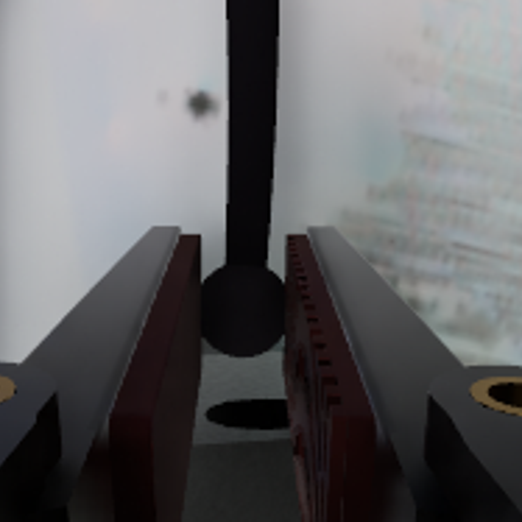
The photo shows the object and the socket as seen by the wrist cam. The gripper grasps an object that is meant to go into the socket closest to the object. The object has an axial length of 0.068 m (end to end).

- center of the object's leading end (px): [243, 357]
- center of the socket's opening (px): [266, 413]
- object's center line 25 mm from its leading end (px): [243, 190]
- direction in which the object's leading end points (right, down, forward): [-0.01, 0.95, 0.31]
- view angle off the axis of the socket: 71.5°
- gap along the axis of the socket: 9.5 mm
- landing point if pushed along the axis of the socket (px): [244, 417]
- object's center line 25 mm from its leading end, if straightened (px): [240, 189]
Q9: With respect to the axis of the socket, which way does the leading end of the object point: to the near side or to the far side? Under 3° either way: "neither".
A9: neither
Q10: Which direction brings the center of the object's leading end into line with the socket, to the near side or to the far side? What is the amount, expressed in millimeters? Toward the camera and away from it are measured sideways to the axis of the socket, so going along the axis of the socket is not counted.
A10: far side, 1.9 mm
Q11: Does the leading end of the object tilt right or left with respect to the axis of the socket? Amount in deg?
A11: left, 0.9°
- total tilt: 1.1°
